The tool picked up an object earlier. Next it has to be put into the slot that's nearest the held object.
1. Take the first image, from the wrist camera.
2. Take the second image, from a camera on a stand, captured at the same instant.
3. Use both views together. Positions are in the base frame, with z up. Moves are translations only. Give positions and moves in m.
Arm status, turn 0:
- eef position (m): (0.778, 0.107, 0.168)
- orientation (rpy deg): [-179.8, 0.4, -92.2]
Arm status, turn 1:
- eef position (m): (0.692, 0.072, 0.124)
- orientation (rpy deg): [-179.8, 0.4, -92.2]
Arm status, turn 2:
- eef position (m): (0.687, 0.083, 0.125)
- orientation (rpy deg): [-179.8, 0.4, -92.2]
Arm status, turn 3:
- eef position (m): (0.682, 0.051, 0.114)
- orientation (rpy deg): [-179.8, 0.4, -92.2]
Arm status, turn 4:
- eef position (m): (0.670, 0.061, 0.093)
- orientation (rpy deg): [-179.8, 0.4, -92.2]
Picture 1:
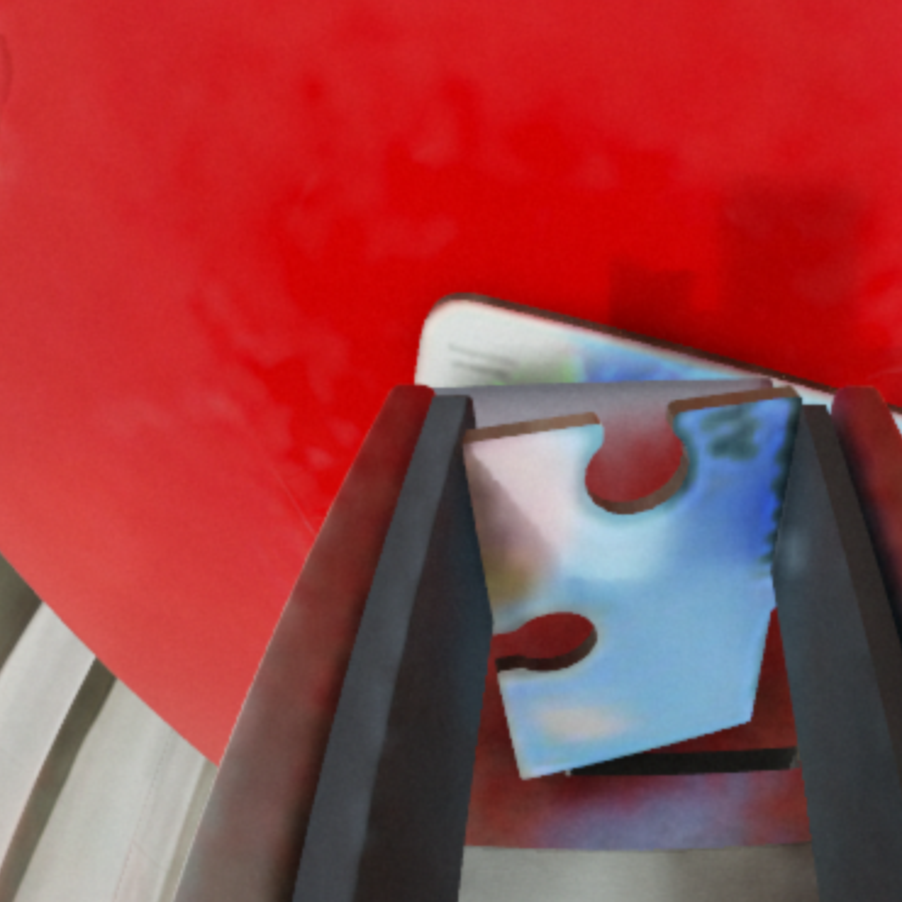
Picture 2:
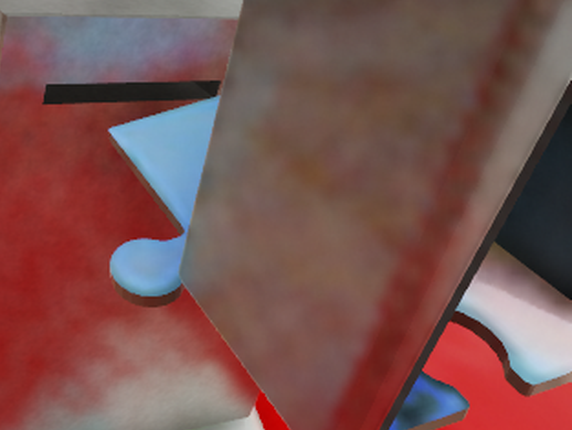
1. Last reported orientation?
[-179.8, 0.4, -92.2]
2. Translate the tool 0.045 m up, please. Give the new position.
(0.670, 0.061, 0.138)
